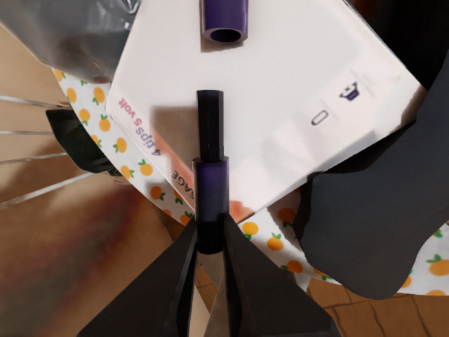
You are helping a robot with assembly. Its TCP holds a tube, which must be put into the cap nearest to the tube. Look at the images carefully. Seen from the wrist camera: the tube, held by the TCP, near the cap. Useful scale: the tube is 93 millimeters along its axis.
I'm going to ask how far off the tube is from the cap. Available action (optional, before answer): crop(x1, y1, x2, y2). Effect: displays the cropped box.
crop(60, 0, 280, 220)
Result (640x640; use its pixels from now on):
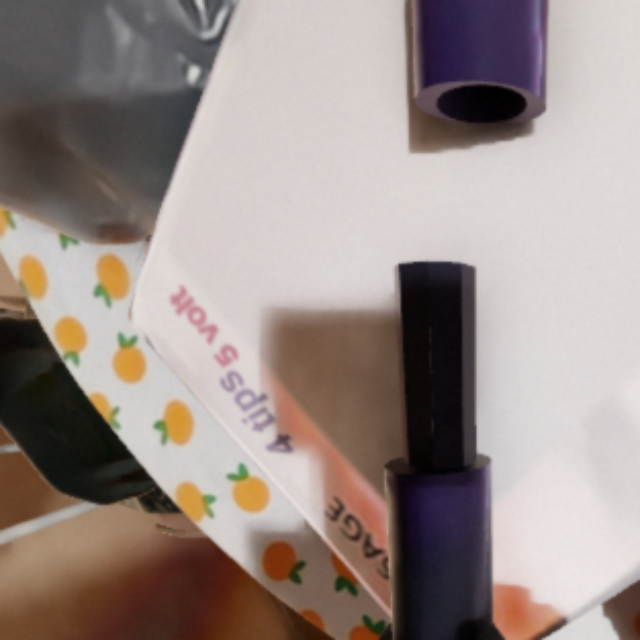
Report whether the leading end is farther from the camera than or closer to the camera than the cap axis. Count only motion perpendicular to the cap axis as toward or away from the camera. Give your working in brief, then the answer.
Leading end at [434, 267], cap at [481, 104]
Gap along the axis ≈ 24.0 mm
Pushed straight in, it lands at [429, 90]
Its miss has a component of 13.5 px closer to the camera
Scale that way ≈ 2.91 px/mm
Offset = 13.5 / 2.91 = 4.6 mm
Answer: closer
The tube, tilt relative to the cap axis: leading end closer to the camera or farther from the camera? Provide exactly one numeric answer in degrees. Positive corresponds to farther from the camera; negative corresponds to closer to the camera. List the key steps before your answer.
Leading end at [434, 267]
50 mm back along its center line: [441, 541]
If it were straight, that would be at [442, 537]
The difference has a component of 3.5 px closer to the camera
At about 2.18 px/mm, that's 3.5 / 2.18 = 1.6 mm
Its tail end leans asin(1.6 / 50) = 2° that way, so its leading end points farther from the camera
Answer: 2
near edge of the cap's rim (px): [483, 82]
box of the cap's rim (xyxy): [436, 83, 526, 122]
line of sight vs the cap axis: 70 degrees
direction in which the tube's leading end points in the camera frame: [0.00, -0.95, -0.31]
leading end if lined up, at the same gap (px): [481, 270]
